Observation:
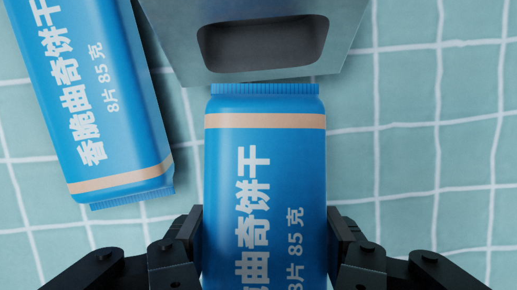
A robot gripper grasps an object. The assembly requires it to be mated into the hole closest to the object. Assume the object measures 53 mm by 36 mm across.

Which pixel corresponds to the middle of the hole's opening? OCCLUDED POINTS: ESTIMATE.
[263, 47]

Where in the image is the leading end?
[264, 83]

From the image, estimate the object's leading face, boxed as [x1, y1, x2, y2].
[214, 83, 315, 84]

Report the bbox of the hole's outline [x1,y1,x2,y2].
[192, 11, 333, 75]

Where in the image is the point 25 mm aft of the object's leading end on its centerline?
[264, 136]

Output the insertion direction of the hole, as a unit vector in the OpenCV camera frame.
[-0.09, -0.94, 0.33]

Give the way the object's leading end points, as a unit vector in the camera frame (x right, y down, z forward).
[0.01, -1.00, 0.07]

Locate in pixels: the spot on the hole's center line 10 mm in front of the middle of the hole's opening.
[265, 67]

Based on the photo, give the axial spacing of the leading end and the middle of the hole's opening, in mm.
8.9

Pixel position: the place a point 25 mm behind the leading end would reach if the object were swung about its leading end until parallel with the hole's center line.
[270, 133]

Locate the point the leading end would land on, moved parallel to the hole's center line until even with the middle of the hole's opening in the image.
[262, 67]

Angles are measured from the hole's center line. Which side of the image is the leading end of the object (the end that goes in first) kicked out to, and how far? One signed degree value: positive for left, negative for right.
-6.7°

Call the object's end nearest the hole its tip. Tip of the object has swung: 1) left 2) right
2

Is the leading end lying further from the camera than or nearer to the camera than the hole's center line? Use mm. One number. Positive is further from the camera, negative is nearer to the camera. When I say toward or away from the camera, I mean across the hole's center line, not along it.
15.9

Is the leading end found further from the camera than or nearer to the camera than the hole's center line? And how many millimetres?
15.9 mm further

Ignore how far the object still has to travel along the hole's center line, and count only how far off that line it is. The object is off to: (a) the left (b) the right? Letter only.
a

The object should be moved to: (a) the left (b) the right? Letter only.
b

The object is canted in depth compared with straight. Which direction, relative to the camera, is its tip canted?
Toward the camera

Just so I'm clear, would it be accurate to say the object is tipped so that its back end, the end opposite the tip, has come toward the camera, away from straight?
No
